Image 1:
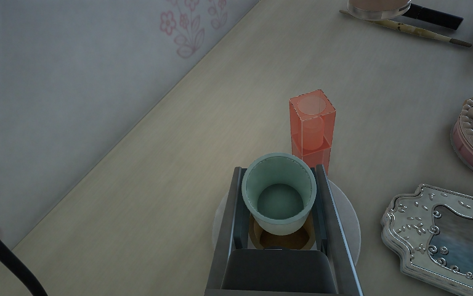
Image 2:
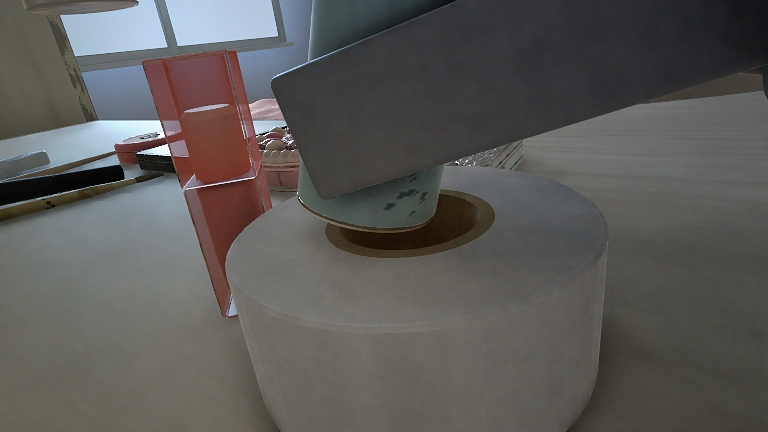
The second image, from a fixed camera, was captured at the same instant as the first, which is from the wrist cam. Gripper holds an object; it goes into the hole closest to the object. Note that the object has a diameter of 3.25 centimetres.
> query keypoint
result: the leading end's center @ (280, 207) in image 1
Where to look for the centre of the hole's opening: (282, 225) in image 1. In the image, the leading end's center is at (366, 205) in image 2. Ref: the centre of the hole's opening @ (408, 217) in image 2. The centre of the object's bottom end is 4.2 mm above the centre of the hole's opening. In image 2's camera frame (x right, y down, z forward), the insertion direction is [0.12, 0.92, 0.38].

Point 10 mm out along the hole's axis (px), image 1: (281, 218)
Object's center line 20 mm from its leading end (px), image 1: (279, 200)
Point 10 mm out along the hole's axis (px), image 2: (404, 177)
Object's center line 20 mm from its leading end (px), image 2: (378, 120)
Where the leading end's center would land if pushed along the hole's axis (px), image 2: (368, 221)
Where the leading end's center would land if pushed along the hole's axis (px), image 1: (280, 210)
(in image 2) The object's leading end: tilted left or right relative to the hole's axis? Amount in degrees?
16 degrees left
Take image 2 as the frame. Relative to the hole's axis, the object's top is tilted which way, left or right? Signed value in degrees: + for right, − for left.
16
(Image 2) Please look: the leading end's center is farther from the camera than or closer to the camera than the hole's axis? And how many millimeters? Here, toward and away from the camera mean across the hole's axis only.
0.8 mm farther
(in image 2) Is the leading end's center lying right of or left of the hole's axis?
Left
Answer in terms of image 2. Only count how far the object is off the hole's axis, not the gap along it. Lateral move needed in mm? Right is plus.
9.5 mm
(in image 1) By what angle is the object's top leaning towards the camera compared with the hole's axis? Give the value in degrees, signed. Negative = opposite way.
16
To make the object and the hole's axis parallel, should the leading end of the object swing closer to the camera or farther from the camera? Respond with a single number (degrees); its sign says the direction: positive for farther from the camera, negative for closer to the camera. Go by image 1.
-16
